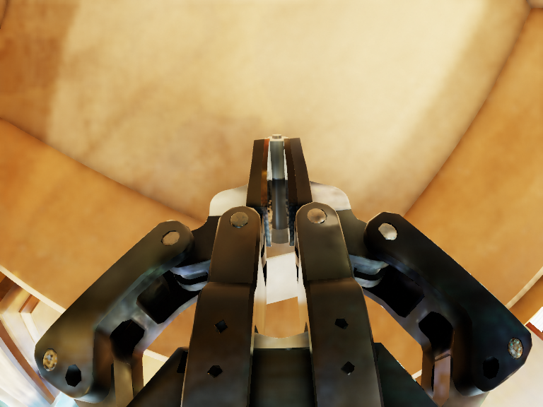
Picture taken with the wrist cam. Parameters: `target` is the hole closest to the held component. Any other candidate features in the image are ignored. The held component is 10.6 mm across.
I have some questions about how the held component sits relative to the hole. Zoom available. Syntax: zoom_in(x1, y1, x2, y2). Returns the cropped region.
zoom_in(230, 150, 360, 280)
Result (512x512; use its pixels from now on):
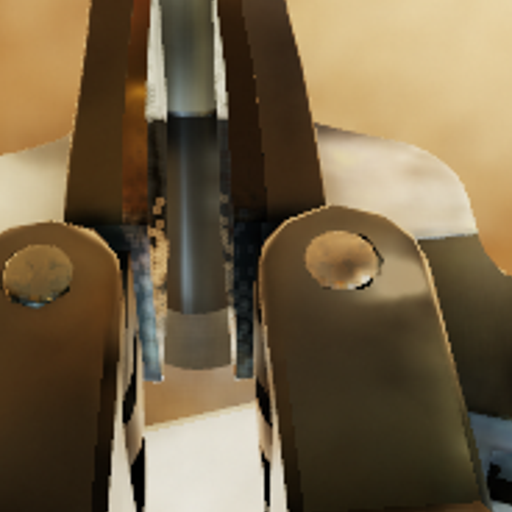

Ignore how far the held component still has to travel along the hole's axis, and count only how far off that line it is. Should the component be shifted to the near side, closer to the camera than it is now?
No
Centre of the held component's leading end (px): [197, 296]
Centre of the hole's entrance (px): [202, 333]
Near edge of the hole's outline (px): [203, 370]
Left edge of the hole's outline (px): [142, 336]
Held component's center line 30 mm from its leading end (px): [190, 66]
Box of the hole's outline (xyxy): [142, 300, 261, 370]
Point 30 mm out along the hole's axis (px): [193, 120]
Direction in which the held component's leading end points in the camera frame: [0.04, 0.87, 0.48]
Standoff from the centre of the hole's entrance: 7.7 mm
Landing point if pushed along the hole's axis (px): [199, 346]
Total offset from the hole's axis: 2.7 mm
